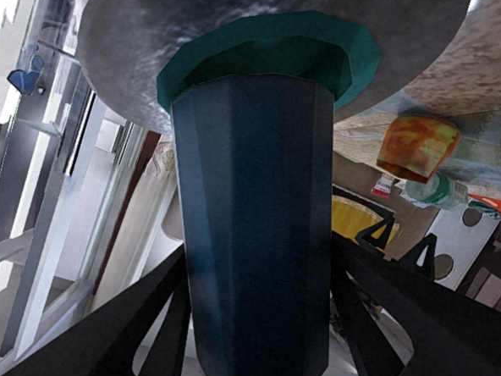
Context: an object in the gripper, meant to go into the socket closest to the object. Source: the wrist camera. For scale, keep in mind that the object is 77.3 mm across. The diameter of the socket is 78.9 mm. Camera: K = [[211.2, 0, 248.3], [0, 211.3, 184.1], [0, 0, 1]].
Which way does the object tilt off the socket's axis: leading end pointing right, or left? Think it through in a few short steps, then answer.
Leading end at [251, 114]
50 mm back along its center line: [255, 213]
If it were straight, that would be at [262, 213]
The difference has a component of 7.1 px left
At about 2.03 px/mm, that's 7.1 / 2.03 = 3.5 mm
Its tail end leans asin(3.5 / 50) = 4° that way, so its leading end points right
Answer: Right
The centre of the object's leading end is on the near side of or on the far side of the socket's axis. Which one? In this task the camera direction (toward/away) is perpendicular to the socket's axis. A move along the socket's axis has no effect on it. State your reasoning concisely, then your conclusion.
Leading end at [251, 114], socket at [264, 101]
Gap along the axis ≈ 3.8 mm
Pushed straight in, it lands at [250, 107]
Its miss has a component of 4.2 px to the far side
Scale that way ≈ 0.91 px/mm
Offset = 4.2 / 0.91 = 4.6 mm
Answer: Far side
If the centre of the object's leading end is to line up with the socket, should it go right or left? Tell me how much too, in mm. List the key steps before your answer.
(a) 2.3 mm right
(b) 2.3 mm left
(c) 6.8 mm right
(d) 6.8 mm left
Leading end at [251, 114], socket at [264, 101]
Gap along the axis ≈ 3.8 mm
Pushed straight in, it lands at [250, 107]
Its miss has a component of 13.9 px left
Scale that way ≈ 2.03 px/mm
Offset = 13.9 / 2.03 = 6.8 mm
Answer: c
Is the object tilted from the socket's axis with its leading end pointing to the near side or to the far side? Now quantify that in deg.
Near side, 3°
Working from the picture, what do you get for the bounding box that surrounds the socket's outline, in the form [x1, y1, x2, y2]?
[177, 35, 355, 130]
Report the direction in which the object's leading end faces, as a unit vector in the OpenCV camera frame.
[-0.04, -1.00, 0.03]
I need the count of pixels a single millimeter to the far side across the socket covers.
1.0
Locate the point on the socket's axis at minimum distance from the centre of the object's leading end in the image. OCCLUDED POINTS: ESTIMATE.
[264, 108]
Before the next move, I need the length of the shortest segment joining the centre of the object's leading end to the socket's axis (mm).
8.3 mm
